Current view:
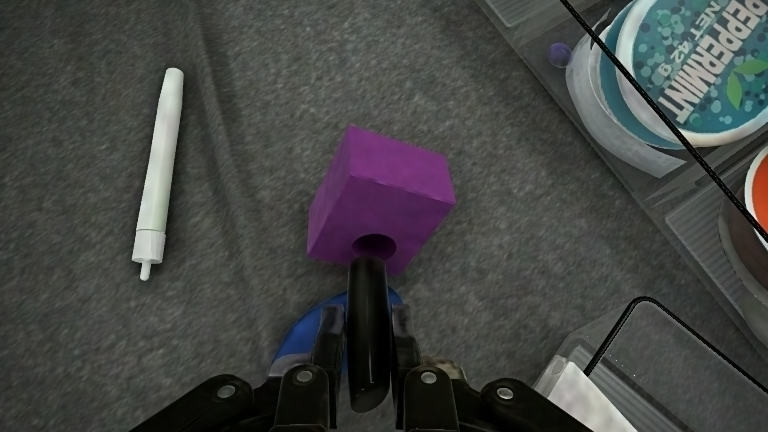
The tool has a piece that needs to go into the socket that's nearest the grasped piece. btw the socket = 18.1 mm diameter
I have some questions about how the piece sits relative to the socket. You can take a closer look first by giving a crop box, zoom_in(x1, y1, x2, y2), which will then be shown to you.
zoom_in(210, 170, 470, 430)
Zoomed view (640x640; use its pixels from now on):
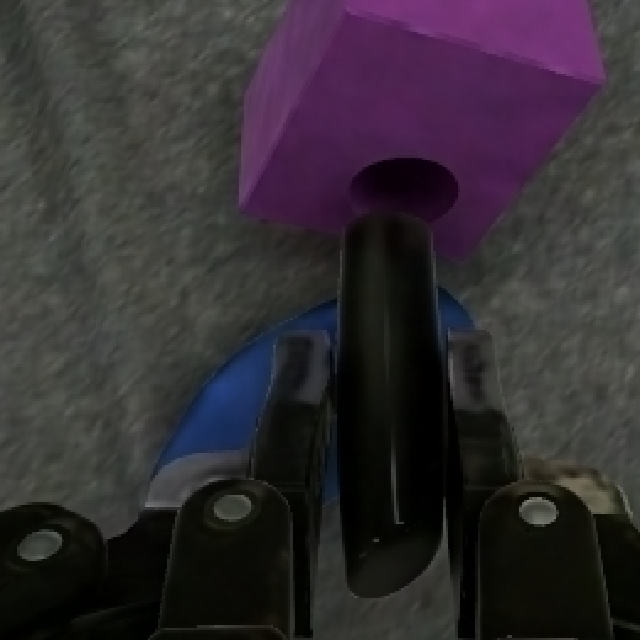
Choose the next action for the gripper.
Tilt the piece's rear end 2.0° right and 5.4° to the near side, pivoting on its leading end. Move the piece 2.9 mm right and 2.2 mm to the near side. Then push it straight in.
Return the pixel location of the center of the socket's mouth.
[403, 193]
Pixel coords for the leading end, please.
[387, 233]
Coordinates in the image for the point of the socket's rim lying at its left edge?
[346, 197]
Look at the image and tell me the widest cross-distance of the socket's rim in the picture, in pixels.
112 px
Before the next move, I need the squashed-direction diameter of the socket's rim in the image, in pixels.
69 px
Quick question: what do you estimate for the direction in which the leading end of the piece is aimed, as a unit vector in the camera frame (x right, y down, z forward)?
[-0.03, -0.80, 0.60]
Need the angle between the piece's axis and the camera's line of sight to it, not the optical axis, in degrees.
58.9°
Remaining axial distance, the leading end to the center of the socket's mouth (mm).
6.1 mm
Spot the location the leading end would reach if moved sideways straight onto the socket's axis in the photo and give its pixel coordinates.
[405, 223]
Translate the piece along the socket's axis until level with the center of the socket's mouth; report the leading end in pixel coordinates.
[385, 203]
